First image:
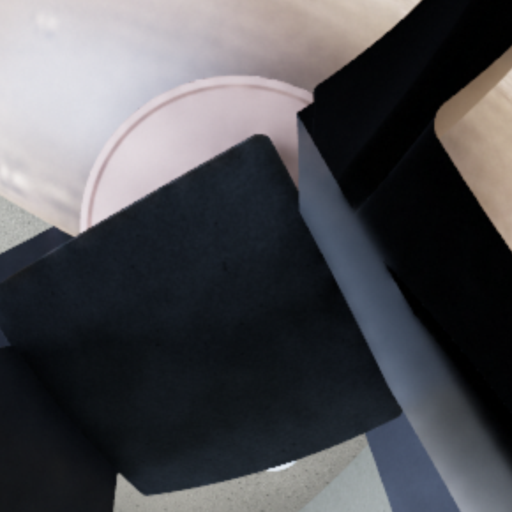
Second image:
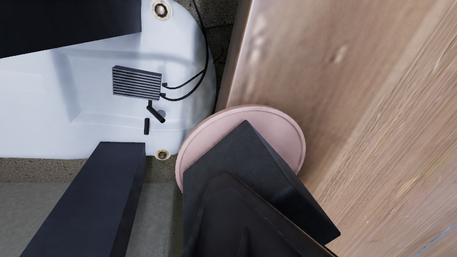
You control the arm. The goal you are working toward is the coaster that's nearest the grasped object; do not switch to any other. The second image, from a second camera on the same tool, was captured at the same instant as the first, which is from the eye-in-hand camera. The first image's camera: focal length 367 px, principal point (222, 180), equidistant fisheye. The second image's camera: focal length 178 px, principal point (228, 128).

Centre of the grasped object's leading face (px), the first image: (216, 263)
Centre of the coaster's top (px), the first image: (236, 244)
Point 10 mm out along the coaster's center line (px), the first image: (235, 256)
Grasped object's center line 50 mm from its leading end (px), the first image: (188, 372)
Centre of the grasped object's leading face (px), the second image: (239, 168)
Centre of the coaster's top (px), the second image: (243, 167)
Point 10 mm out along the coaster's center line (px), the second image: (248, 177)
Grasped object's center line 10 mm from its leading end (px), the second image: (243, 178)
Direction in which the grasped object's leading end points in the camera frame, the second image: [-0.22, -0.48, 0.85]
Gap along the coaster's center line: 4.6 mm
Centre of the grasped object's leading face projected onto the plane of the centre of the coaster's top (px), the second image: (237, 163)
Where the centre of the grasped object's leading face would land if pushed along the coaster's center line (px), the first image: (218, 257)
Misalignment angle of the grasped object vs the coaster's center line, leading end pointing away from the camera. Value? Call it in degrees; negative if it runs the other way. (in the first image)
0
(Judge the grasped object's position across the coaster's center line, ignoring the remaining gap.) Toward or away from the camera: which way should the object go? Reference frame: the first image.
Toward the camera
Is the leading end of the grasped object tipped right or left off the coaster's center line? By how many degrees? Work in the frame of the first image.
Right, 1 deg
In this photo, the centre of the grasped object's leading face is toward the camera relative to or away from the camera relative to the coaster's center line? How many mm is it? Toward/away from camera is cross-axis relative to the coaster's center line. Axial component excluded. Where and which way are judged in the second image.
Toward, 5.7 mm
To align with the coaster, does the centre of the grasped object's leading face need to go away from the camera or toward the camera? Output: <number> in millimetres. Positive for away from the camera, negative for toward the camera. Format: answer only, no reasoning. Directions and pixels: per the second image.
5.7
